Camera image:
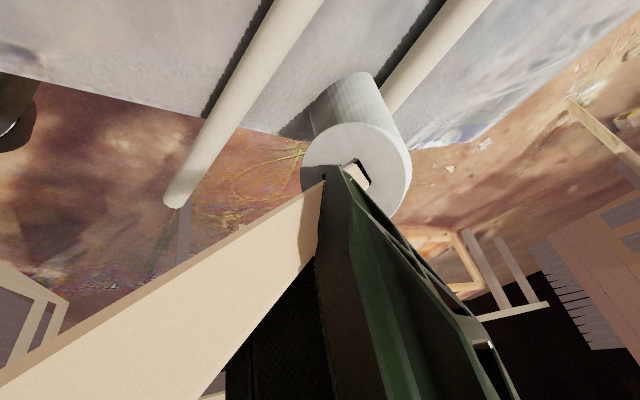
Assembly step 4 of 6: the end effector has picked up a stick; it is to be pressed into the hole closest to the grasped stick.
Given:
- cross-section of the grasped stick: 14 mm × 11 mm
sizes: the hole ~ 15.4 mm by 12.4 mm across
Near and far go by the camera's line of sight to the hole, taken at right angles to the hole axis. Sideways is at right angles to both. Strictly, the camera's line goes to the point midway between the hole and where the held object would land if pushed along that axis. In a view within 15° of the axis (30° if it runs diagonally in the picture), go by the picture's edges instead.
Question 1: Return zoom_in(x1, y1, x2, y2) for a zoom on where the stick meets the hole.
zoom_in(270, 120, 400, 250)
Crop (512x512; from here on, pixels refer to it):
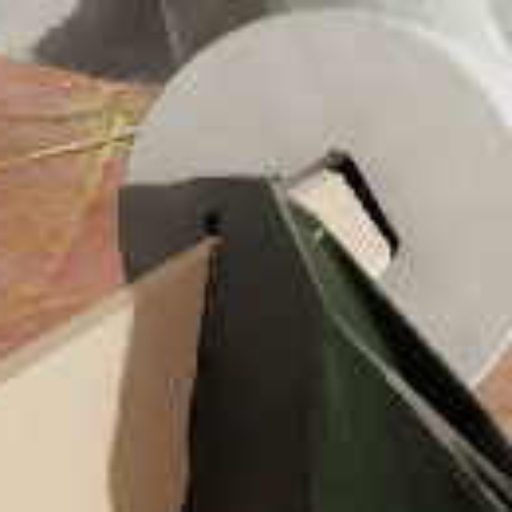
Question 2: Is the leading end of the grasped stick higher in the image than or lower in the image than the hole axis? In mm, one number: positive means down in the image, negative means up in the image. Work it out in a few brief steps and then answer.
Leading end at [308, 249], hole at [310, 234]
Gap along the axis ≈ 2.5 mm
Pushed straight in, it lands at [315, 245]
Its miss has a component of 11.8 px down in the image
Scale that way ≈ 9.73 px/mm
Offset = 11.8 / 9.73 = 1.2 mm
So: 1.2
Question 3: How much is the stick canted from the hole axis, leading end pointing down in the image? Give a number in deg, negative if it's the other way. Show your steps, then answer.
Leading end at [308, 249]
50 mm back along its center line: [94, 427]
If it were straight, that would be at [58, 380]
The difference has a component of 58.5 px down in the image
At about 17.61 px/mm, that's 58.5 / 17.61 = 3.3 mm
Its rear end leans asin(3.3 / 50) = 4° that way, so its leading end points up in the image
So: -4
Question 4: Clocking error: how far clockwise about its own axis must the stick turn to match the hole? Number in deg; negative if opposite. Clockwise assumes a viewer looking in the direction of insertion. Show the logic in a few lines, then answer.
Across its leading end, its midline runs from [277, 204] to [339, 294]
Matched to the hole, that would run from [280, 202] to [336, 295]
So it's rolled about 4° counterclockwise
So: 4
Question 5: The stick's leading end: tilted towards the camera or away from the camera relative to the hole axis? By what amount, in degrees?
Away, 1 degree
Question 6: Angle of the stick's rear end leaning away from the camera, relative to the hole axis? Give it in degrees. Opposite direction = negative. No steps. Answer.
-1
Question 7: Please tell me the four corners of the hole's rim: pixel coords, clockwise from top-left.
[221, 218], [344, 143], [405, 251], [278, 320]
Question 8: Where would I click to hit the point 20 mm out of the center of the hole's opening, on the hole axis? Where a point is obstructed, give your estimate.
[244, 266]
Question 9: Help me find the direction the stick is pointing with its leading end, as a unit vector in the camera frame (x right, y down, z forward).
[0.34, -0.26, 0.90]
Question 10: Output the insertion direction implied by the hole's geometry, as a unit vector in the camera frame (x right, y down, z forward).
[0.38, -0.21, 0.90]
